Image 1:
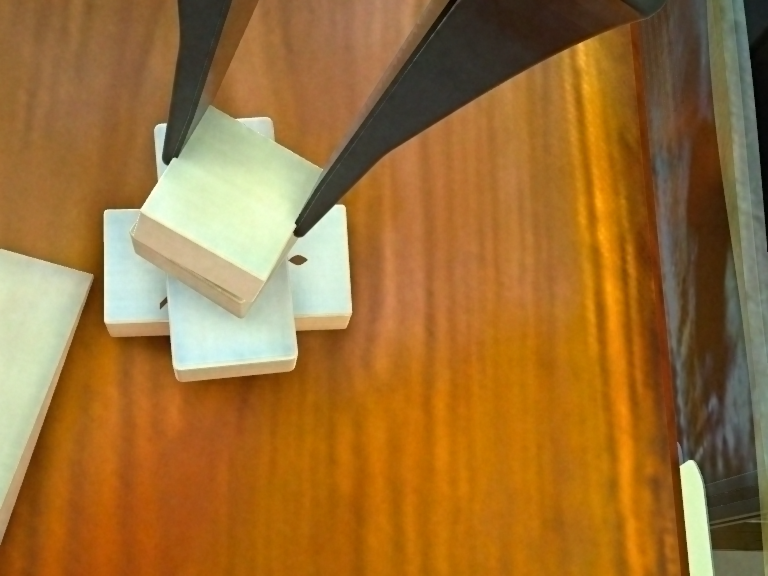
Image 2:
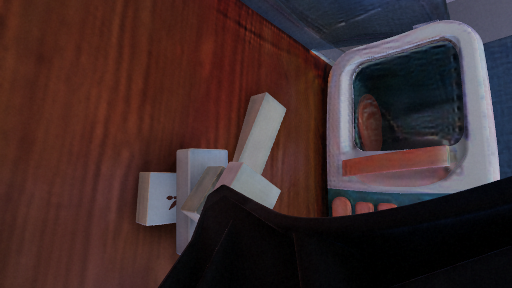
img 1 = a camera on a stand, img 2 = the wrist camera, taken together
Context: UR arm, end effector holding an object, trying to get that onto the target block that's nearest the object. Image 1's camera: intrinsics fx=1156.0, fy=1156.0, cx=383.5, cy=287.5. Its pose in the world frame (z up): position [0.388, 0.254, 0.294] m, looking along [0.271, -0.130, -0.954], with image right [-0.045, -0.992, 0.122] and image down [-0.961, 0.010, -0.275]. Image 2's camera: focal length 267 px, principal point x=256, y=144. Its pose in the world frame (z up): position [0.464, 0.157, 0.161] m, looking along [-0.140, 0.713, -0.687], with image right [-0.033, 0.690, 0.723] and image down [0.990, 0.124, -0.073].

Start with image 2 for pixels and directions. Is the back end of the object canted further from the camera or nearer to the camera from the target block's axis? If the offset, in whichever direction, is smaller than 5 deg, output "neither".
nearer
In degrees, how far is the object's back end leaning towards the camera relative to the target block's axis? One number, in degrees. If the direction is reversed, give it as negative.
11
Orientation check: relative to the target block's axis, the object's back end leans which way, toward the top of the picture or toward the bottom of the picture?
down
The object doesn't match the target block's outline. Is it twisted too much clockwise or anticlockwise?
anticlockwise
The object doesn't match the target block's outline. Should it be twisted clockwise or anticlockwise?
clockwise
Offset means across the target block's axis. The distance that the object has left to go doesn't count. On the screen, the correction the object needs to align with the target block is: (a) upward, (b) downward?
(b) downward
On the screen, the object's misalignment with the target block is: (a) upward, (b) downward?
(a) upward
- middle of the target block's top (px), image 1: x=222, y=215
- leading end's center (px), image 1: x=223, y=217
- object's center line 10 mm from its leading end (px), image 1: x=232, y=198
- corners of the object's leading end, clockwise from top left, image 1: x=196, y=133, x=310, y=198, x=251, y=304, x=131, y=237
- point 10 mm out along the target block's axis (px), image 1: x=222, y=199
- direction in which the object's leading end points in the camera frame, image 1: [-0.31, 0.34, 0.89]
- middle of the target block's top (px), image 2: x=227, y=203
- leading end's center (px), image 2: x=235, y=198
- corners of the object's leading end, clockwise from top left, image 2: x=229, y=161, x=265, y=187, x=241, y=235, x=200, y=211
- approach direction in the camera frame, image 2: [-0.72, 0.07, 0.69]
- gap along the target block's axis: 6.9 mm
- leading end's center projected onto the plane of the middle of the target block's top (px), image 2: x=227, y=197
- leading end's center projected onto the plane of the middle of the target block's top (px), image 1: x=223, y=227
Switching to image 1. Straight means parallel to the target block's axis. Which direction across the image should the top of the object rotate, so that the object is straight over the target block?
Left
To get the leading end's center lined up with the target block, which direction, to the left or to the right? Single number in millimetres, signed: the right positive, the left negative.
-0.2
